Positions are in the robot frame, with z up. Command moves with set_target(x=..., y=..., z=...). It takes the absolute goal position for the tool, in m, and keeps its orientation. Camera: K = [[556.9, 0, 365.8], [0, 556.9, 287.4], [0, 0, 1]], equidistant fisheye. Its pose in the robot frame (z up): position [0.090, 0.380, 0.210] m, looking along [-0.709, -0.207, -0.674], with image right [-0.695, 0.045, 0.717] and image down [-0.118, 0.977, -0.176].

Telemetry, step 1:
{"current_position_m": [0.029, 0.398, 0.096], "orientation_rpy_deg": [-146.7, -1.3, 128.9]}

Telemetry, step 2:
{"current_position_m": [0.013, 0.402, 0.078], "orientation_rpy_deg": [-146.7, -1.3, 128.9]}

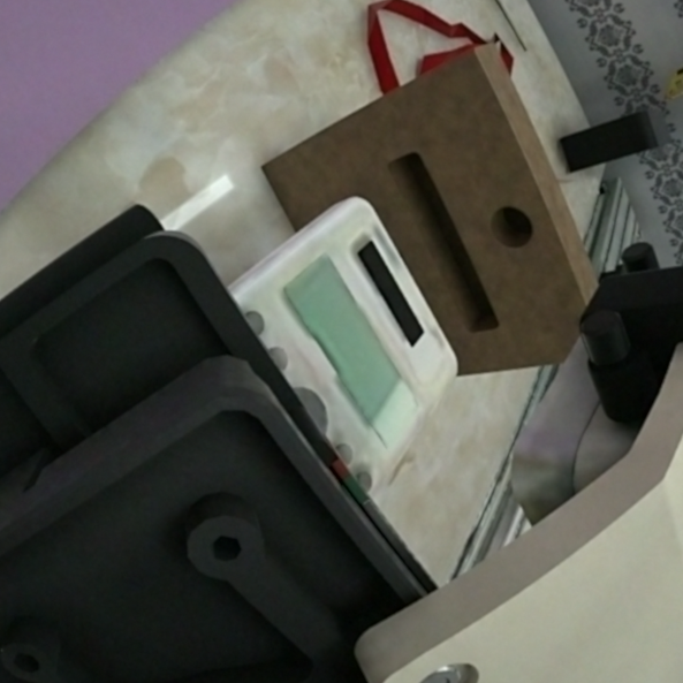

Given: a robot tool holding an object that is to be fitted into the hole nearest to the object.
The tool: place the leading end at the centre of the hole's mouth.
set_target(x=-0.018, y=0.381, z=0.076)

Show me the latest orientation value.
[-146.7, -1.3, 128.9]

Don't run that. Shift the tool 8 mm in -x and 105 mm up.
set_target(x=0.005, y=0.402, z=0.183)
